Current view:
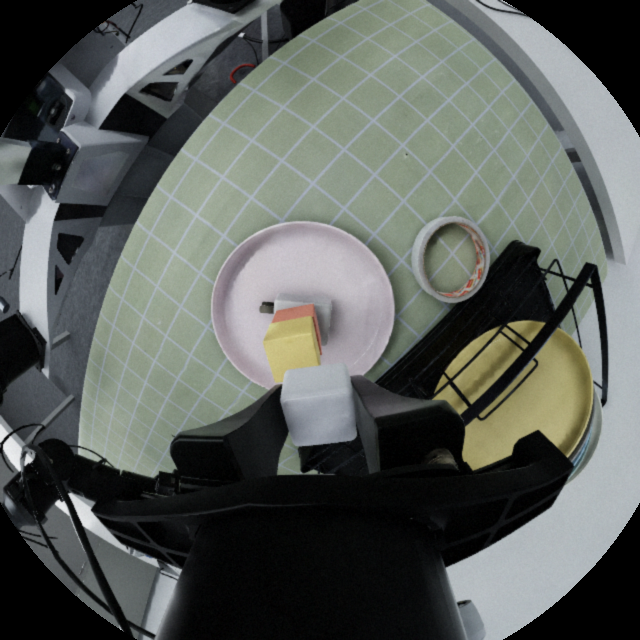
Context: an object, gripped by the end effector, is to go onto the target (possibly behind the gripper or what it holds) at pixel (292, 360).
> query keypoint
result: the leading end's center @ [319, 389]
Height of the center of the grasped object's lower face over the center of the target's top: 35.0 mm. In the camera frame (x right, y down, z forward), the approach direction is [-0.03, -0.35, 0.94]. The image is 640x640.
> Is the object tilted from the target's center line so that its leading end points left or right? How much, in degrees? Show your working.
Leading end at [319, 389]
20 mm back along its center line: [320, 413]
If it were straight, that would be at [320, 413]
The difference has a component of 0.0 px left
At about 2.04 px/mm, that's 0.0 / 2.04 = 0.0 mm
Its back end leans asin(0.0 / 20) = 0° that way
=> 0°
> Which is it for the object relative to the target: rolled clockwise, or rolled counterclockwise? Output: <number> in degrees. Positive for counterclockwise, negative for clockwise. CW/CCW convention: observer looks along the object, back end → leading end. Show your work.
Across its leading end, its midline runs from [290, 393] to [348, 386]
Matched to the target, that would run from [291, 394] to [348, 384]
So it's rolled about 3° clockwise
=> -3
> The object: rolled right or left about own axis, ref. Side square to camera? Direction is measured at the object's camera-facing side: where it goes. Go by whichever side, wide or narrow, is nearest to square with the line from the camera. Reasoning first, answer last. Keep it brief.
Across its leading end, its midline runs from [290, 393] to [348, 386]
Square to the camera, that would run from [290, 390] to [348, 388]
So it's rolled about 6° left
=> Left
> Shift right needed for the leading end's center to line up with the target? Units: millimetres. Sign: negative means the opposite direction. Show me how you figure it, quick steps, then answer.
Leading end at [319, 389], target at [292, 360]
Gap along the axis ≈ 35.0 mm
Pushed straight on, it lands at [318, 359]
Its miss has a component of 25.5 px right
Scale that way ≈ 1.48 px/mm
Offset = 25.5 / 1.48 = 17.2 mm
=> -17.2
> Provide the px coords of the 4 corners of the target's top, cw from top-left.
[261, 341], [312, 332], [321, 376], [275, 384]
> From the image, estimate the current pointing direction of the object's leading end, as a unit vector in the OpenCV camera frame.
[-0.03, -0.36, 0.93]
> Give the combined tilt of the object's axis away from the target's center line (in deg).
1
